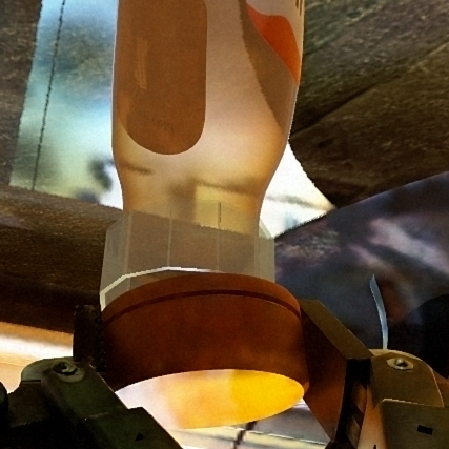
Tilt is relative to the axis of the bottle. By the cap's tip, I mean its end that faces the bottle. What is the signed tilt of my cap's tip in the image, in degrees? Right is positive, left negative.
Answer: -7°
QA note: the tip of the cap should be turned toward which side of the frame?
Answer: Right
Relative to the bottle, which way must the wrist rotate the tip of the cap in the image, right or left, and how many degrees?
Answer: Right, 7 degrees
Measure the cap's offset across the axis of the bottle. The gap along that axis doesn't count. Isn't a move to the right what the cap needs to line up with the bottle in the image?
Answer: No
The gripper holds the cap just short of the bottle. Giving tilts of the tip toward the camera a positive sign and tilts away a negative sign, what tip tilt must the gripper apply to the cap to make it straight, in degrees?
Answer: +2°
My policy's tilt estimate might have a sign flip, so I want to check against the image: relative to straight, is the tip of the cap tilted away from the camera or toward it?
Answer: The tip is tilted away from the camera.
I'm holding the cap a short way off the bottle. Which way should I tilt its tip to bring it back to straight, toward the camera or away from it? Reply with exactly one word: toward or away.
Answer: toward
